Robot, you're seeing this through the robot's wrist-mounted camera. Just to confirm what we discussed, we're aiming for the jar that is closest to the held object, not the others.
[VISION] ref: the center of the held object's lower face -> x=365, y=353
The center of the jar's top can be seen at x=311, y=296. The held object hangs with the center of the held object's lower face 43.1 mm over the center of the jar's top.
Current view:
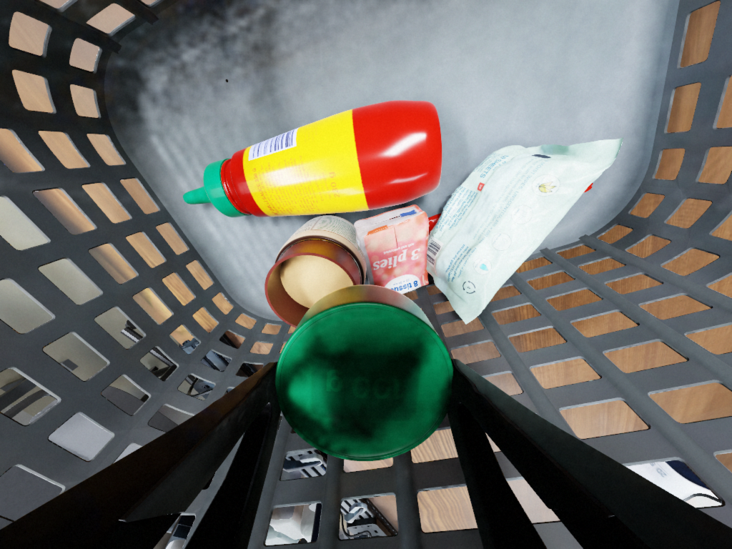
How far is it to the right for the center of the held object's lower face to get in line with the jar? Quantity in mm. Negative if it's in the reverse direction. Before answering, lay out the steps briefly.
Leading end at x=365, y=353, jar at x=311, y=296
Gap along the axis ≈ 43.1 mm
Pushed straight on, it lands at x=366, y=302
Its miss has a component of 54.7 px to the right
Scale that way ≈ 1.59 px/mm
Offset = 54.7 / 1.59 = 34.4 mm
So: -34.4
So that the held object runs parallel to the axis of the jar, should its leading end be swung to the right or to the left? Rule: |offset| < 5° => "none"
none
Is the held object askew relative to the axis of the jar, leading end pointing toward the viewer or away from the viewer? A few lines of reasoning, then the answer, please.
Leading end at x=365, y=353
20 mm back along its center line: x=364, y=381
If it were straight, that would be at x=363, y=392
The difference has a component of 9.5 px toward the viewer
At about 1.74 px/mm, that's 9.5 / 1.74 = 5.5 mm
Its back end leans asin(5.5 / 20) = 16° that way, so its leading end points away from the viewer
So: away
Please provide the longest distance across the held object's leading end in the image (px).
143
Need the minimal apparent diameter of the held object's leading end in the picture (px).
130
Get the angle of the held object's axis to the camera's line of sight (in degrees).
30
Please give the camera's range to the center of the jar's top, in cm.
15.1 cm
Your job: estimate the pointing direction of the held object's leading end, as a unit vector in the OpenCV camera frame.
[0.00, -0.20, 0.98]
